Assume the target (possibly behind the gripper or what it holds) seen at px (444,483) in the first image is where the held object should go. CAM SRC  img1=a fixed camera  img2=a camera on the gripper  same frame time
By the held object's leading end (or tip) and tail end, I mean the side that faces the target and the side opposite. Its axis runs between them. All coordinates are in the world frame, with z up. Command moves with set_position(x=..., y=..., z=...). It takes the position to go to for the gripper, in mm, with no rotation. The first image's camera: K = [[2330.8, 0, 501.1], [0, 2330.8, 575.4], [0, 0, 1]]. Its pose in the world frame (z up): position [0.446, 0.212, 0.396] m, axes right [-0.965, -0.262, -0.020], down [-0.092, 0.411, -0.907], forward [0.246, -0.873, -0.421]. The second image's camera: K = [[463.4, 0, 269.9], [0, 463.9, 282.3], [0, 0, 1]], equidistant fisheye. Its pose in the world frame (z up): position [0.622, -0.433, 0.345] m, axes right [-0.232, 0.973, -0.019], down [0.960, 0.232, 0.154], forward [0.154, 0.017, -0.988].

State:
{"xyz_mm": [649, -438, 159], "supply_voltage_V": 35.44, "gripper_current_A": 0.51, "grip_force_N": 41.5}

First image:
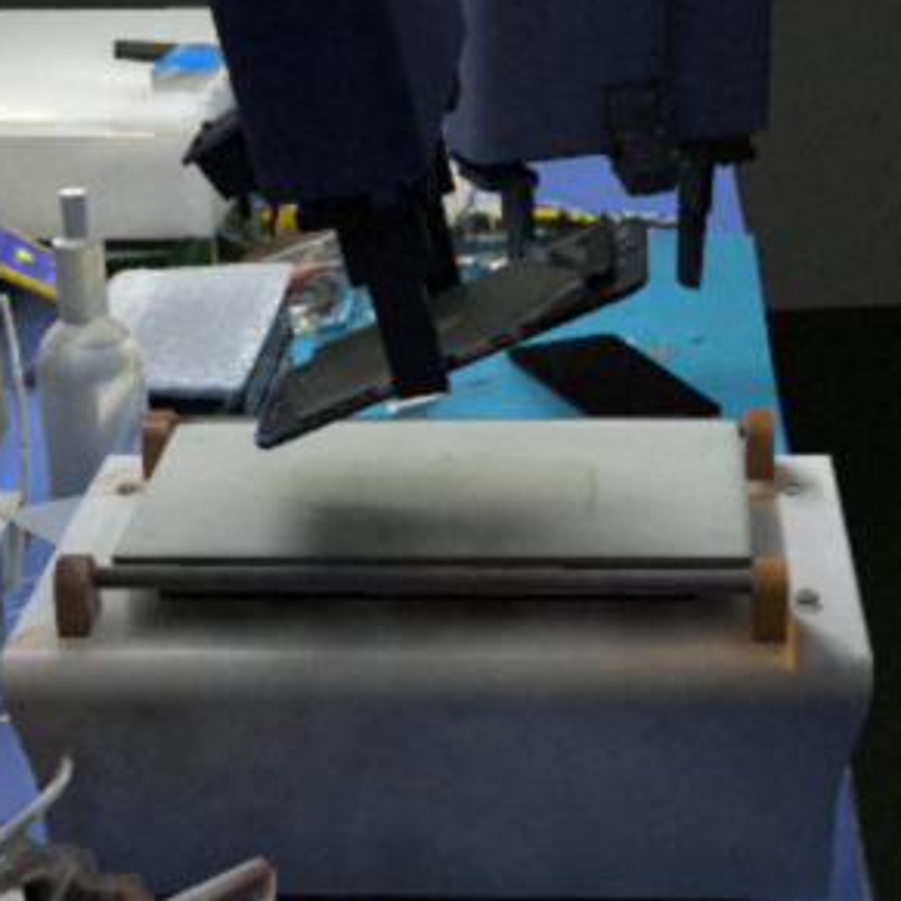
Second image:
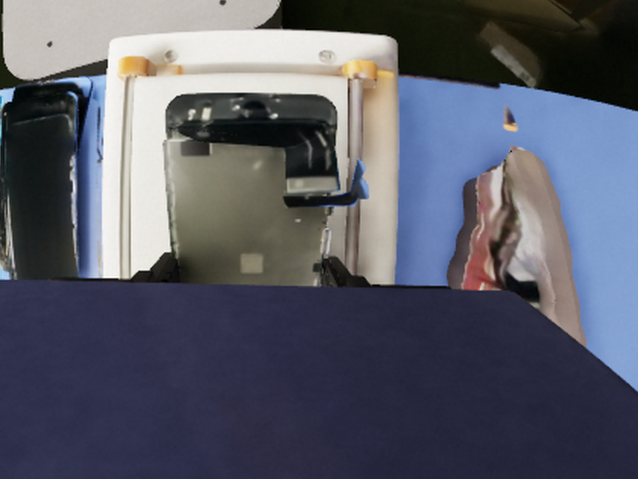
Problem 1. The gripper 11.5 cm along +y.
set_position(x=649, y=-323, z=159)
